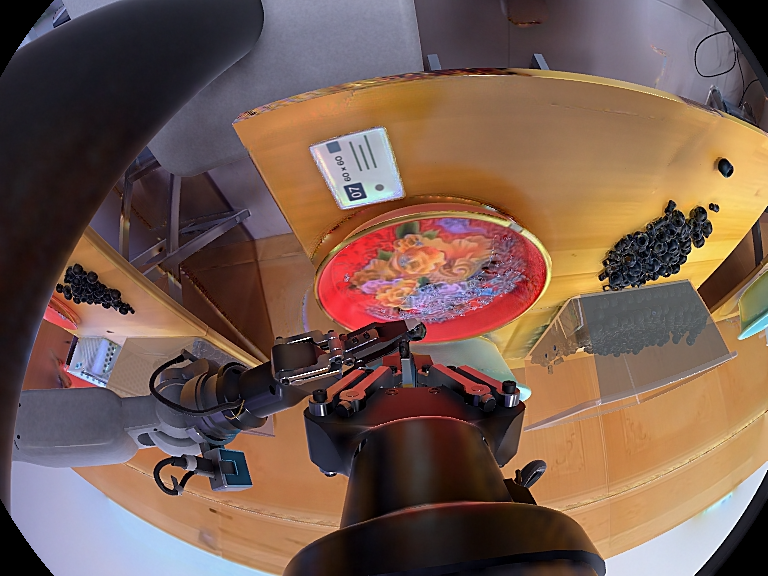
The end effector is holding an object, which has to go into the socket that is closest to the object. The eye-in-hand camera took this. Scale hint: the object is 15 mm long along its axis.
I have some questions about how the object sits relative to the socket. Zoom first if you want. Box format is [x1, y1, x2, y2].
[360, 290, 460, 390]
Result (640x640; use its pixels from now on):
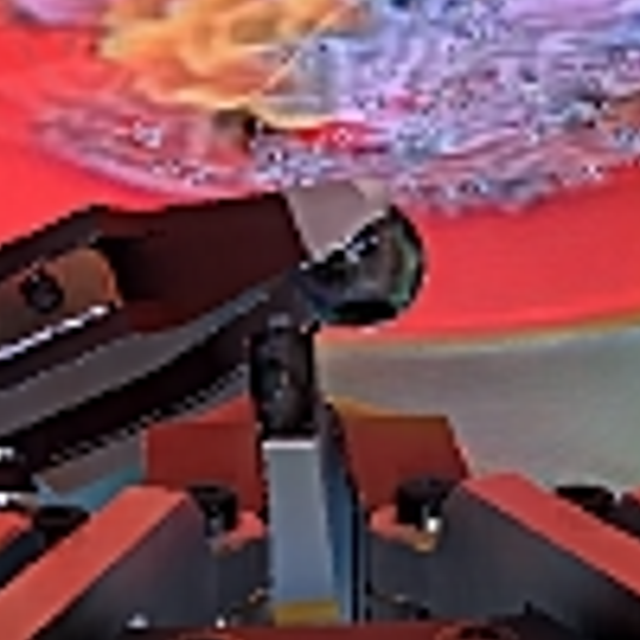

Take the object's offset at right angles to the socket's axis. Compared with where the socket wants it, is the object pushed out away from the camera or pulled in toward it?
Pulled in

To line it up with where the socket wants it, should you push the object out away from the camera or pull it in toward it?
Push out

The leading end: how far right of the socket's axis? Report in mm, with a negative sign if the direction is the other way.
-10.1

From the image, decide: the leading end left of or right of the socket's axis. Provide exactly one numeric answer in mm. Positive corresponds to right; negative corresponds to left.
-10.1

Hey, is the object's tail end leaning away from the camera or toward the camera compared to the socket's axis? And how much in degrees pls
away, 13°

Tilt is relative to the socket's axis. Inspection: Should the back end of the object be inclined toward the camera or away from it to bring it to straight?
The back end should be inclined 13° toward the camera.
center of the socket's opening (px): (361, 312)
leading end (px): (280, 317)
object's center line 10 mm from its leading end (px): (283, 399)
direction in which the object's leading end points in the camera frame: [-0.03, -0.94, 0.33]

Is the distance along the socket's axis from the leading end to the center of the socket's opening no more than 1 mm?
no
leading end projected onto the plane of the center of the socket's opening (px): (278, 263)
